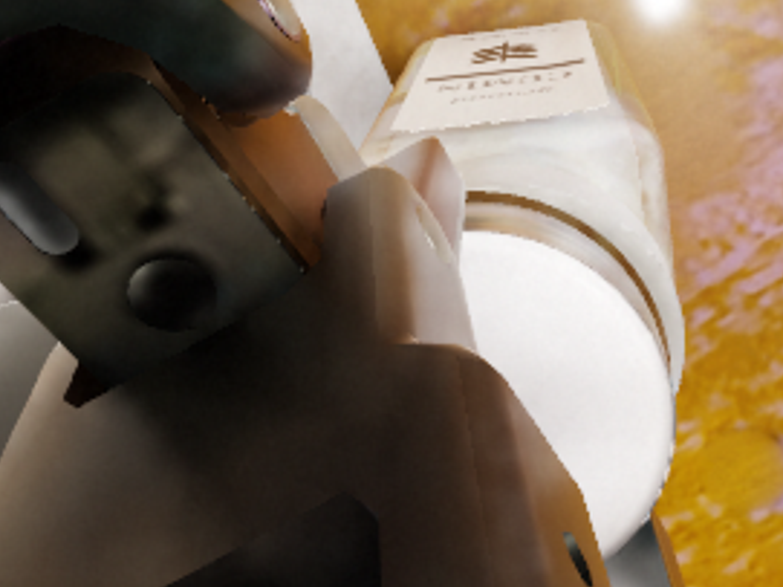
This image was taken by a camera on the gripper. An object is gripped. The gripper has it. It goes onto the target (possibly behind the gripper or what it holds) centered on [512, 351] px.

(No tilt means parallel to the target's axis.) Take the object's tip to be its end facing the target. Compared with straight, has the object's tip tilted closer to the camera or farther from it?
Farther from the camera.
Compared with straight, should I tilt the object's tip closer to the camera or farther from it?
Closer to the camera.
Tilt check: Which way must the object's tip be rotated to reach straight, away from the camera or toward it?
The tip must be rotated 5° toward the camera.
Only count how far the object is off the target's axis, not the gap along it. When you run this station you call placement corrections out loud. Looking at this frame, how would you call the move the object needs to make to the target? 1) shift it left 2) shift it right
2
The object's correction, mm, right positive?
3.8 mm
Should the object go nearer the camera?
Yes
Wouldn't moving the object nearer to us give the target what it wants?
Yes
